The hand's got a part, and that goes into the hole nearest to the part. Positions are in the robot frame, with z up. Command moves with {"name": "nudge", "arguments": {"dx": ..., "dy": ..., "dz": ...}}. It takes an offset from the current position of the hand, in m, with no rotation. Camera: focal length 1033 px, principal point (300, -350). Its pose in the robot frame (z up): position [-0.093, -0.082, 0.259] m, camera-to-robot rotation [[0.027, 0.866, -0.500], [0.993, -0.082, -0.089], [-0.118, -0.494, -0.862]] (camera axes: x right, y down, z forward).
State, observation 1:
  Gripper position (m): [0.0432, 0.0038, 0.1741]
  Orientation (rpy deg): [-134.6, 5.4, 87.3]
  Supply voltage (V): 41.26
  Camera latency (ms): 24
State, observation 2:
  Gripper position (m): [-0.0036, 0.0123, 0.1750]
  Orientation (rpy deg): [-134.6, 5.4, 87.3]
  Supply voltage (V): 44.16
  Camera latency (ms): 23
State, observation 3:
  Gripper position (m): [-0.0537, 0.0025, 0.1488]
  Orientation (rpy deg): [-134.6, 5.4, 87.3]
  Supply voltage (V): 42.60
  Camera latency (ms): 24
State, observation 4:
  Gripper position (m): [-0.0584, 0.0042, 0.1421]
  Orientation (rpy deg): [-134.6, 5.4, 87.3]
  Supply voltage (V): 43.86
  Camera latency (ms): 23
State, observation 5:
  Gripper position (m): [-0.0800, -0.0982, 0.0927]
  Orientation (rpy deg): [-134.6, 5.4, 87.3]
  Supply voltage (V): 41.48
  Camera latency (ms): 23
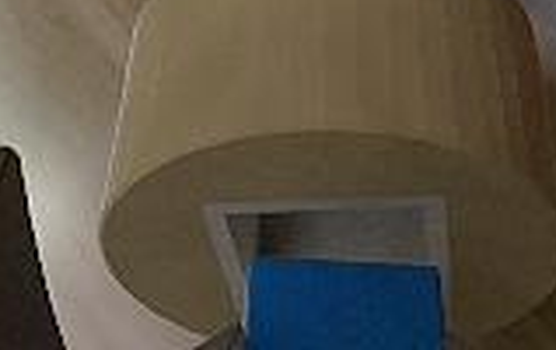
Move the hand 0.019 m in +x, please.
{"name": "nudge", "arguments": {"dx": 0.0190, "dy": 0.0000, "dz": 0.0000}}

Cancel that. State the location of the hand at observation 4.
[-0.0584, 0.0042, 0.1421]

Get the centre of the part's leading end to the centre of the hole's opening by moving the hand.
{"name": "nudge", "arguments": {"dx": -0.0052, "dy": -0.0007, "dz": -0.0064}}
